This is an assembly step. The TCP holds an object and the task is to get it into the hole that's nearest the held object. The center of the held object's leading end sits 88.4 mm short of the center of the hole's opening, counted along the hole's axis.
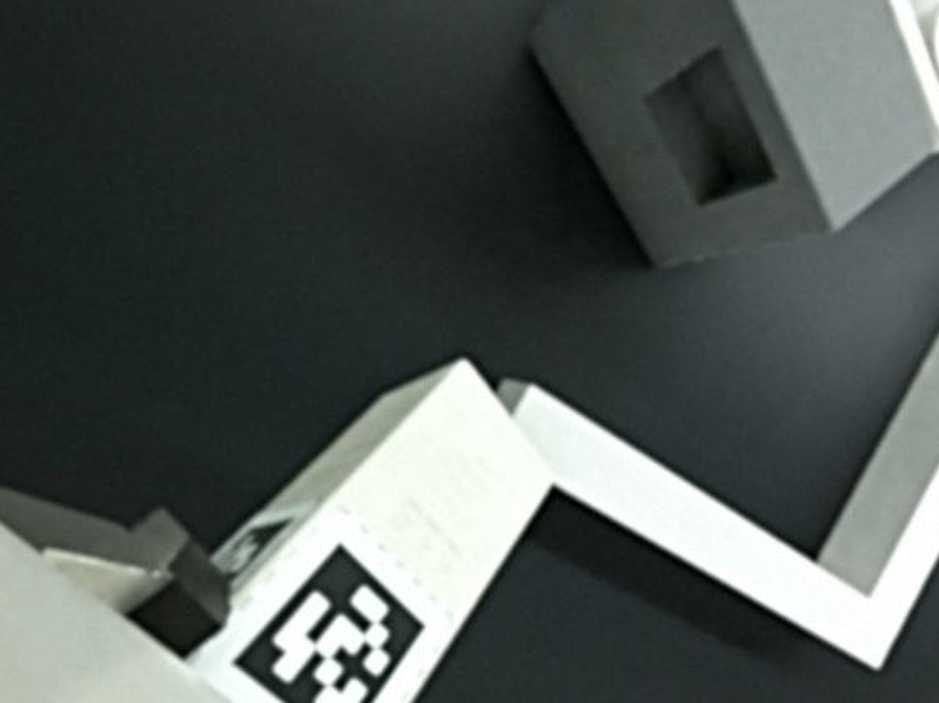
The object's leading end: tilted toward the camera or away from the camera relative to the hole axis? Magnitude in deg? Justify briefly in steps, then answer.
If it were straight, the object would be seen about 86° from end-on
It's seen about 56° from end-on
Its back end leans 86 - 56 = 30° toward the camera, so its leading end points away from the camera
Final answer: 30 degrees away
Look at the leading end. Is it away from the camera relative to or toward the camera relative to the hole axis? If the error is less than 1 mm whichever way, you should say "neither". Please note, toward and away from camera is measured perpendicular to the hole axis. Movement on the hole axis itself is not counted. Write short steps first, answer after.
Leading end at [467, 433], hole at [705, 136]
Gap along the axis ≈ 88.4 mm
Pushed straight in, it lands at [760, 204]
Its miss has a component of 9.5 px toward the camera
Scale that way ≈ 2.86 px/mm
Offset = 9.5 / 2.86 = 3.3 mm
Final answer: Toward
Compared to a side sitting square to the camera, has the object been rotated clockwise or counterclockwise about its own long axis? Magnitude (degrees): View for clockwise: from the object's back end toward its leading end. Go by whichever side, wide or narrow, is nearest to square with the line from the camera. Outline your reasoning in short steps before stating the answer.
Across its leading end, its midline runs from [421, 378] to [509, 484]
Square to the camera, that would run from [411, 387] to [522, 478]
So it's rolled about 19° clockwise
Final answer: 19 degrees clockwise
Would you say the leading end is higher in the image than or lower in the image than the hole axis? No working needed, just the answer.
Lower
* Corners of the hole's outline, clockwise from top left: [641, 97], [715, 40], [779, 180], [698, 207]
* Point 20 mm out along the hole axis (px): [644, 181]
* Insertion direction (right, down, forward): [0.76, -0.62, 0.19]
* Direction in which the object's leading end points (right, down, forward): [0.44, -0.63, 0.64]
